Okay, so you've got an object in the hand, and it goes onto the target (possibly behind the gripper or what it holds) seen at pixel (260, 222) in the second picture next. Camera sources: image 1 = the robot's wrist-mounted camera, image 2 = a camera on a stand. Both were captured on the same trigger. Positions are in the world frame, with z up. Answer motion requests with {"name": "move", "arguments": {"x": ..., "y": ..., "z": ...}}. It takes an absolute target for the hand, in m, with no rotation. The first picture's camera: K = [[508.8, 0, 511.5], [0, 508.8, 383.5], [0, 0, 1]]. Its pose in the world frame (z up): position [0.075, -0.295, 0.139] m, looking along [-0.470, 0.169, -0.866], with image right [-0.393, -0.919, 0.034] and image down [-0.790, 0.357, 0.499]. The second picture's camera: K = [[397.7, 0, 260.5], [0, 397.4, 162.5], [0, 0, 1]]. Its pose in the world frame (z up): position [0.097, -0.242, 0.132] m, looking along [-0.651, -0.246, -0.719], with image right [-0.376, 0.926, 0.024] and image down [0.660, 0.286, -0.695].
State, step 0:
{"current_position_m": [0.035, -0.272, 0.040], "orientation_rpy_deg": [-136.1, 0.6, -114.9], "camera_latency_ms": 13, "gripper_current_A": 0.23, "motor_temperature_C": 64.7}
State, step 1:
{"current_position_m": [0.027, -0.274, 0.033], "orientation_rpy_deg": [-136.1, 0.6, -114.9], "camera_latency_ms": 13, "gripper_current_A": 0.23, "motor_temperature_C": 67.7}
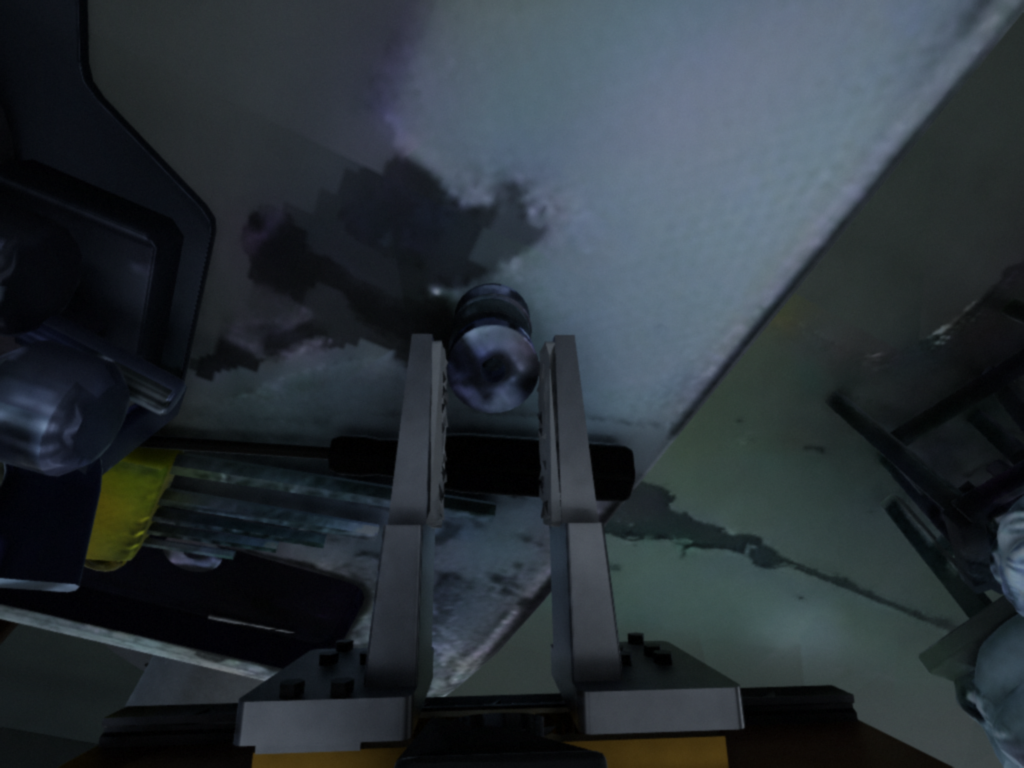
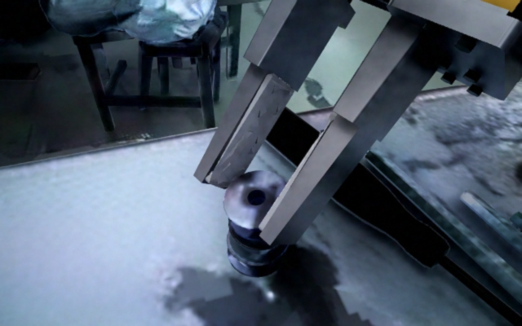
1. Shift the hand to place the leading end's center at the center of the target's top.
{"name": "move", "arguments": {"x": 0.027, "y": -0.274, "z": 0.028}}
